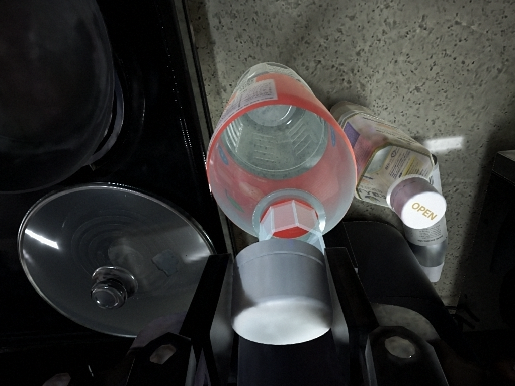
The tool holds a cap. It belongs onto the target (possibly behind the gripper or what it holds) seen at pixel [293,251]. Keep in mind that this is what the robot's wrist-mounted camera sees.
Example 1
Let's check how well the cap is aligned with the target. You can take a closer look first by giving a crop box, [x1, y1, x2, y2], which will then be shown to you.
[180, 130, 370, 320]
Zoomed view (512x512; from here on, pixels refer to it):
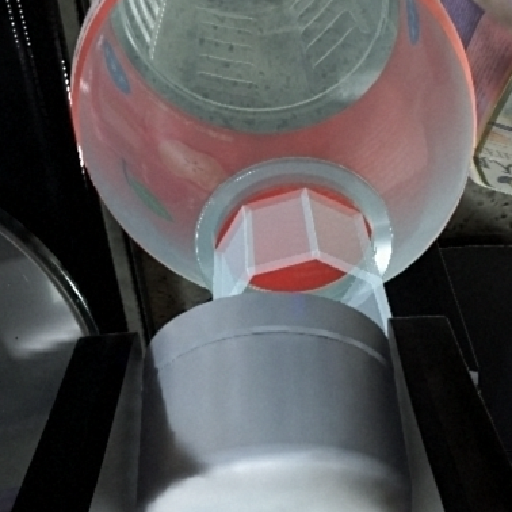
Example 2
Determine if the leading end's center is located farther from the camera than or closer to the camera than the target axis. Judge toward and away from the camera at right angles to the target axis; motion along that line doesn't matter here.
closer
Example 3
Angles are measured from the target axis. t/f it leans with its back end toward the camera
false
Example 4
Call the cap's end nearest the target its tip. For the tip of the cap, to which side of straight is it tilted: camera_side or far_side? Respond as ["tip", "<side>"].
["tip", "camera_side"]
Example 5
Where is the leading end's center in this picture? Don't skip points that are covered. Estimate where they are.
(266, 366)
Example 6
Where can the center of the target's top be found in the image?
(304, 327)
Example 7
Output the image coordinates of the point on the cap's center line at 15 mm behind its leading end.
(275, 480)
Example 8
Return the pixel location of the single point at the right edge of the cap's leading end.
(391, 356)
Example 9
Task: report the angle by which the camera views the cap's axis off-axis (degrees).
56°
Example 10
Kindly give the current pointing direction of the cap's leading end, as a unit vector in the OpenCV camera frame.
[-0.01, -0.68, 0.74]
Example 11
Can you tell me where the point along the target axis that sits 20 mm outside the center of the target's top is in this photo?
(319, 434)
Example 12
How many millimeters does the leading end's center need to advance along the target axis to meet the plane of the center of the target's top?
12.1 mm
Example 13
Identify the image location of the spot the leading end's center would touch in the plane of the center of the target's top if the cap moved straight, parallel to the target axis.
(262, 307)
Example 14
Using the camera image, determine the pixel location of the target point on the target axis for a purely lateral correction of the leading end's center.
(313, 387)
